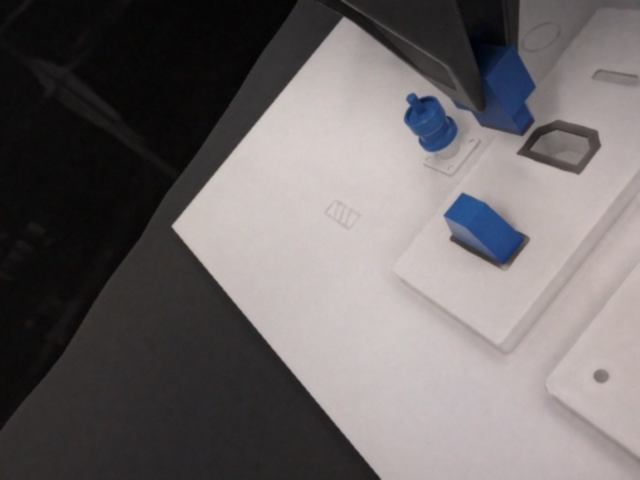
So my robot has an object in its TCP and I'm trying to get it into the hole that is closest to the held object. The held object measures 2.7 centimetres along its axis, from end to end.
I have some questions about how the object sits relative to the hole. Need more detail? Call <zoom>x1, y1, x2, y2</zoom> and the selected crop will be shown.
<zoom>420, 10, 640, 230</zoom>
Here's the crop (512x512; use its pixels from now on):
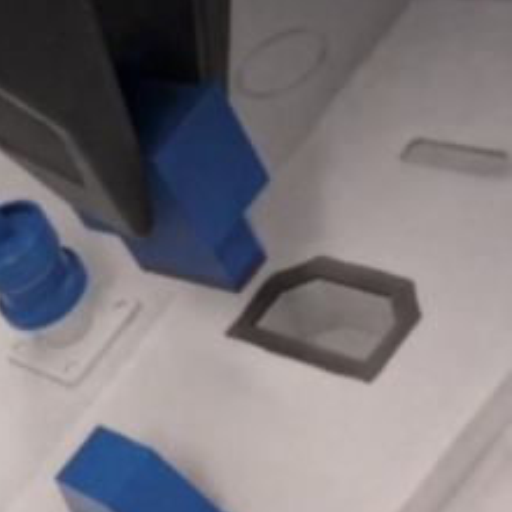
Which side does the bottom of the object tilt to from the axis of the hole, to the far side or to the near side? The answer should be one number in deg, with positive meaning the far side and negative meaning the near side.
-1.9
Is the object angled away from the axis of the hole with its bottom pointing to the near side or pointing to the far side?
Near side
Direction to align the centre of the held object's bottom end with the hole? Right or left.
Right
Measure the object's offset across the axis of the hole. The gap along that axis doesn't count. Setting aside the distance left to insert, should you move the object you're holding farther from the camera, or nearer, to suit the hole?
Nearer
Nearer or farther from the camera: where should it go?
nearer
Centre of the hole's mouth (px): (328,313)
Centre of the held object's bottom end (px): (206,259)
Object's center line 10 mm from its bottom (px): (174,207)
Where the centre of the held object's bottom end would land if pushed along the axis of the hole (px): (253,335)
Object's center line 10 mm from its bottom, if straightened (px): (176,208)
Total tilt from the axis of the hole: 2.0°
